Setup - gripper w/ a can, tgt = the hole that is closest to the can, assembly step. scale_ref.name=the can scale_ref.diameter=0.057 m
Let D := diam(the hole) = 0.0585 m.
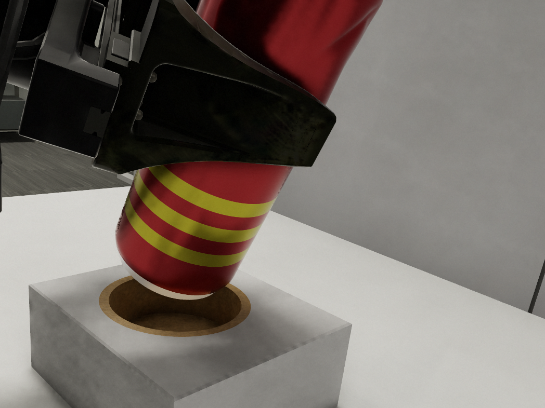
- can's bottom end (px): (170, 263)
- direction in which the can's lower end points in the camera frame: [-0.39, 0.75, 0.53]
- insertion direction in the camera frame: [-0.09, 0.94, 0.34]
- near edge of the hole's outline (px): (174, 331)
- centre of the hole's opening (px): (176, 299)
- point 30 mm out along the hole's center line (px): (180, 236)
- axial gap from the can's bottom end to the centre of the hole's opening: 12.3 mm
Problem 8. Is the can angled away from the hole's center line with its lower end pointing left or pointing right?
left
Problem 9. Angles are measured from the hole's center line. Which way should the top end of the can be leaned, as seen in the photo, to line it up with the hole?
Left
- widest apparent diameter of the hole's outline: 133 px
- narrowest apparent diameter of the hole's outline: 57 px
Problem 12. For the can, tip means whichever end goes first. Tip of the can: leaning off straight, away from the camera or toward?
Away
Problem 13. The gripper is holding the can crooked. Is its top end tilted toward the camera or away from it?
toward
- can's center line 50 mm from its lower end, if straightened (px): (176, 154)
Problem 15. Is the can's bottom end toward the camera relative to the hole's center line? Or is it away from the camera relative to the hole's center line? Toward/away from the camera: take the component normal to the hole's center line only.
away
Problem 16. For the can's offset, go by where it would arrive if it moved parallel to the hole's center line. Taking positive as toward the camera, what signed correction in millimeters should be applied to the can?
+12.9 mm
